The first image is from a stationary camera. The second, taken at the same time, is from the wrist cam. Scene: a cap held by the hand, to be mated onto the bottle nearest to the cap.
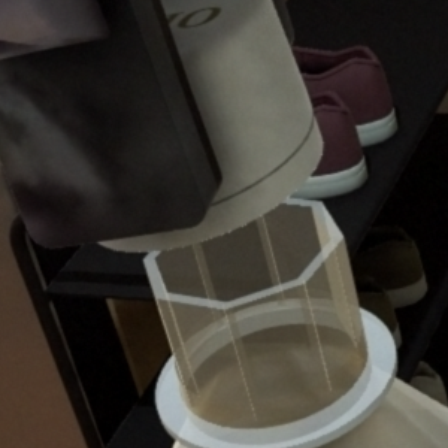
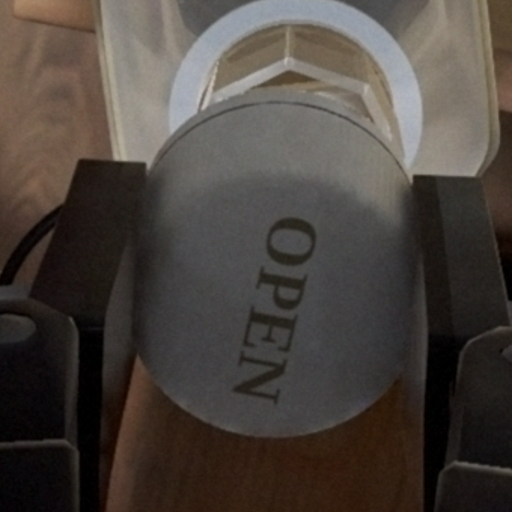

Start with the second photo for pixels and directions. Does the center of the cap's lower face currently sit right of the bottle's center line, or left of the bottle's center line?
left

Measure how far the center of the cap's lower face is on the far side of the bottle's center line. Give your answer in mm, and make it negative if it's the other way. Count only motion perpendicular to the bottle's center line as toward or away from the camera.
3.2

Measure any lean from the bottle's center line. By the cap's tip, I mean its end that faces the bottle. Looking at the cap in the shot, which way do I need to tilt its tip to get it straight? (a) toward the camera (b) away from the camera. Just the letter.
b

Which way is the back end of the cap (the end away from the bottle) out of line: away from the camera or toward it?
Away from the camera
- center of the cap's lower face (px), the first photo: (203, 181)
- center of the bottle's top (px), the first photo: (241, 248)
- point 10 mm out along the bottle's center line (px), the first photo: (222, 179)
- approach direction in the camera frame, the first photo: [0.22, 0.81, 0.55]
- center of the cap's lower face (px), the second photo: (278, 218)
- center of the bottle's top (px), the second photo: (294, 165)
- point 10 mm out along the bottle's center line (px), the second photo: (293, 194)
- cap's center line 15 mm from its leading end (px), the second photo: (274, 282)
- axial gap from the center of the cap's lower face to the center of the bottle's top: 9.0 mm
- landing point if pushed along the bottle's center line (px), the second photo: (279, 192)
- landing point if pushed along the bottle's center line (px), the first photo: (220, 242)

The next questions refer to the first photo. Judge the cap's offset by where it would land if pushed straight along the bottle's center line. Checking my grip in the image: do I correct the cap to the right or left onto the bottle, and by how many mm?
Right, 2.3 mm

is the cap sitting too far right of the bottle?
no
